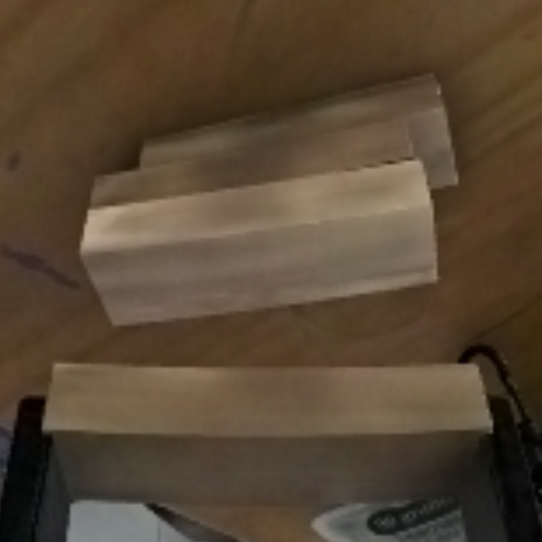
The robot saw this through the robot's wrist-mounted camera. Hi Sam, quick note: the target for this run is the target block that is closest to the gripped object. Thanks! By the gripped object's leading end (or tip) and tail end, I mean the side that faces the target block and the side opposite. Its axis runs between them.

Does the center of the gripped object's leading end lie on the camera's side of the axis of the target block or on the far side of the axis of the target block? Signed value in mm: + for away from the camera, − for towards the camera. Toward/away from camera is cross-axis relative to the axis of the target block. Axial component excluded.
-0.2
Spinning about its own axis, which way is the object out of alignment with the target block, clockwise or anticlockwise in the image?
It's out clockwise.
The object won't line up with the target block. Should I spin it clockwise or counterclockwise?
Spin it 12.2° counterclockwise.
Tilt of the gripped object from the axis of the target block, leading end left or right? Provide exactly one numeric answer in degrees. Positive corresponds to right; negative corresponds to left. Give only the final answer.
0.0
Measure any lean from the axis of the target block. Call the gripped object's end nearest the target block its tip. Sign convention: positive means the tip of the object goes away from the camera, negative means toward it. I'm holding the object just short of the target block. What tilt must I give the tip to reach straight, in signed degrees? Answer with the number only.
-1.7
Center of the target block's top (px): [261, 271]
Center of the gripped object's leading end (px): [265, 407]
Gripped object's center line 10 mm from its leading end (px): [267, 452]
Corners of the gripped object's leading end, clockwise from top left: [53, 361], [477, 361], [451, 437], [73, 437]
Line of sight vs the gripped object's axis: 54.5 degrees
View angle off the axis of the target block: 46.6 degrees
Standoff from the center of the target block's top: 35.4 mm
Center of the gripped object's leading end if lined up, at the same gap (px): [265, 408]
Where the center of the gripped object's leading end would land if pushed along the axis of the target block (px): [262, 270]
